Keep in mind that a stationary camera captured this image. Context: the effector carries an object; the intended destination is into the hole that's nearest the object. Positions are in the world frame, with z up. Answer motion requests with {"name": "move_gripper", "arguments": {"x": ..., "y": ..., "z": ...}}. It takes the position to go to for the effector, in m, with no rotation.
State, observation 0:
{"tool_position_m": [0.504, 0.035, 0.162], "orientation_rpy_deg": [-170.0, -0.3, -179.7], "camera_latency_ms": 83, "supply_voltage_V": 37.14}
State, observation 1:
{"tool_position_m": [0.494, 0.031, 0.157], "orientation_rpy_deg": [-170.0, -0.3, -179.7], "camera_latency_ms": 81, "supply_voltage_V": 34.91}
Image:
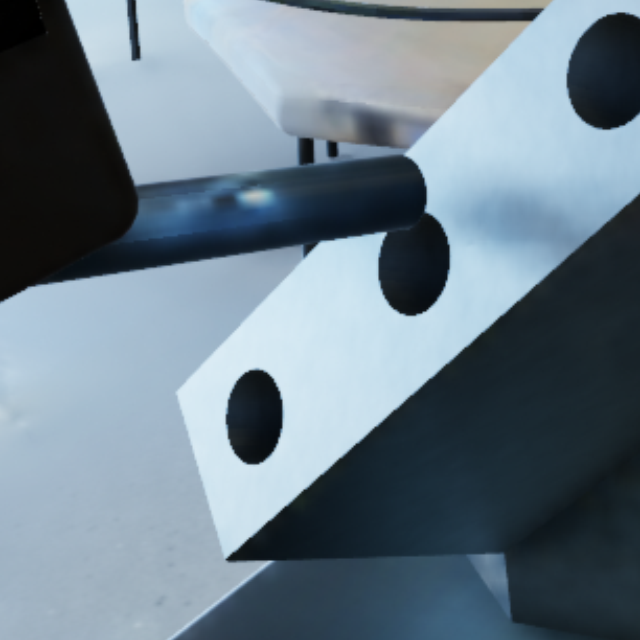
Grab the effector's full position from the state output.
[0.494, 0.031, 0.157]
